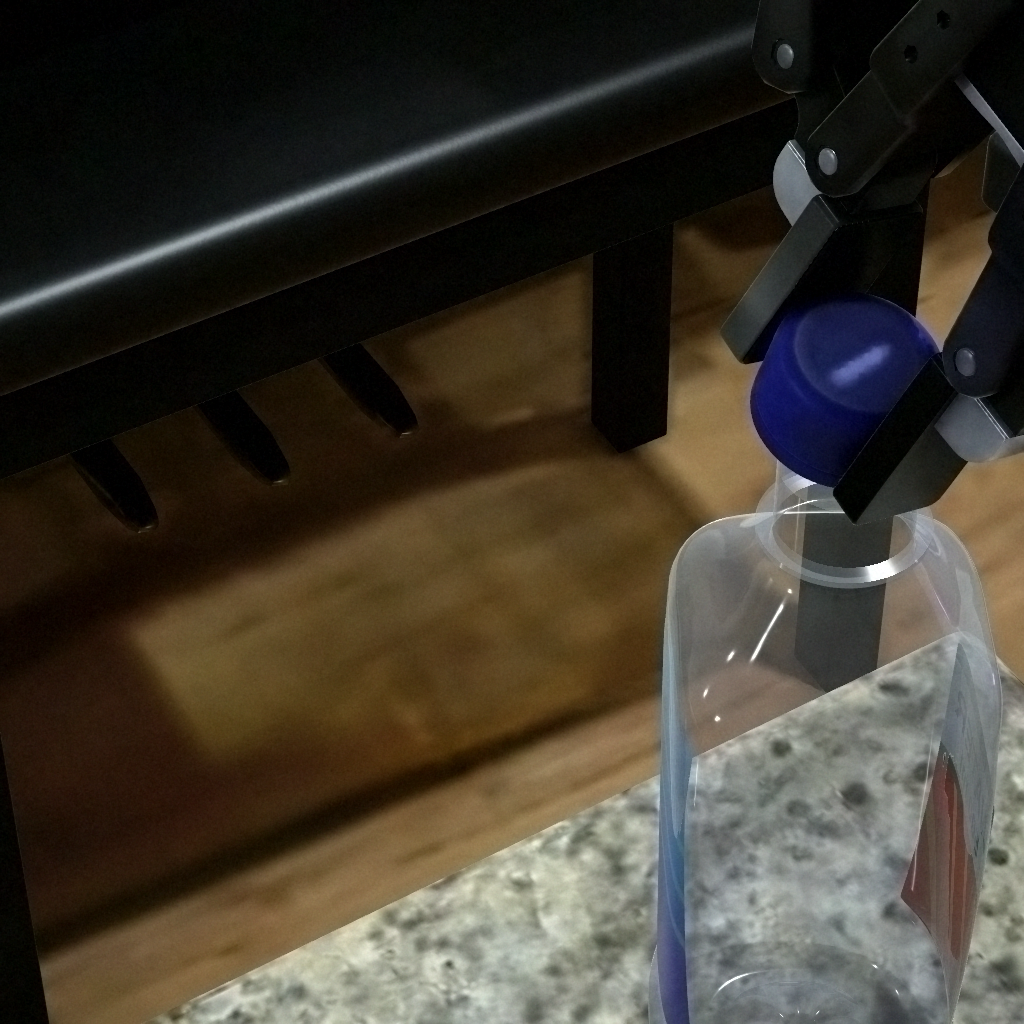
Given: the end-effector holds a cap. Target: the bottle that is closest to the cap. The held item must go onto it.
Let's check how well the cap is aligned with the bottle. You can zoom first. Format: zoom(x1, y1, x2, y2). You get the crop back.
zoom(660, 280, 970, 590)
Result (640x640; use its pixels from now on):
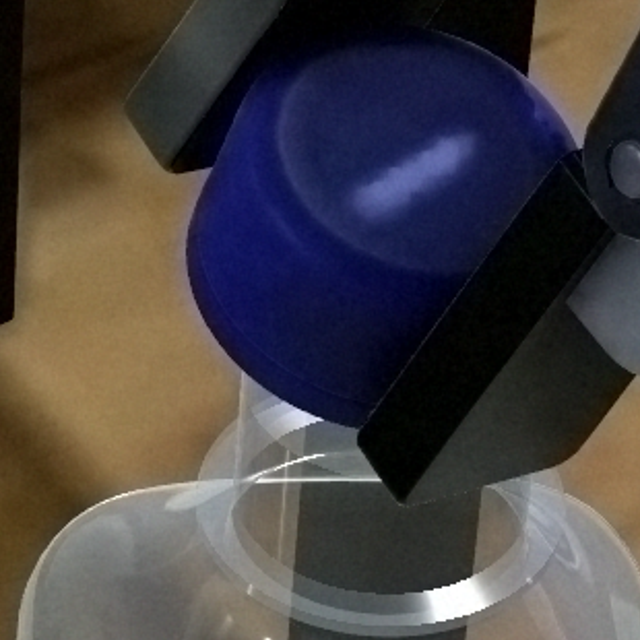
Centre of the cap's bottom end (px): (363, 281)
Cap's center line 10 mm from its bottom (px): (395, 213)
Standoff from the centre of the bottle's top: 12 mm
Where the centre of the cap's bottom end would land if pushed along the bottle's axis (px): (354, 386)

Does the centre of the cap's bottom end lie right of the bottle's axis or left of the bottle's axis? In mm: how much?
3 mm left

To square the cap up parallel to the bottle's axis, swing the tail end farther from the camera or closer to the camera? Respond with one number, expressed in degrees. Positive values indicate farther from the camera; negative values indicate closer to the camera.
10

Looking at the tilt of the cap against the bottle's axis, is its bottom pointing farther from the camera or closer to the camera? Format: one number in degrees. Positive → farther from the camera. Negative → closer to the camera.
10

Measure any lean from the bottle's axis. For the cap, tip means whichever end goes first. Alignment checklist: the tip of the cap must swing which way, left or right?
right

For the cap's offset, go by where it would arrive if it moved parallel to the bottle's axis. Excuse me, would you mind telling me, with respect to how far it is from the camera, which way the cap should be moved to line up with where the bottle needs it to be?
Farther from the camera

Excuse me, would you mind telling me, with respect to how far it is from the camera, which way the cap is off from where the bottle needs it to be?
Too near the camera
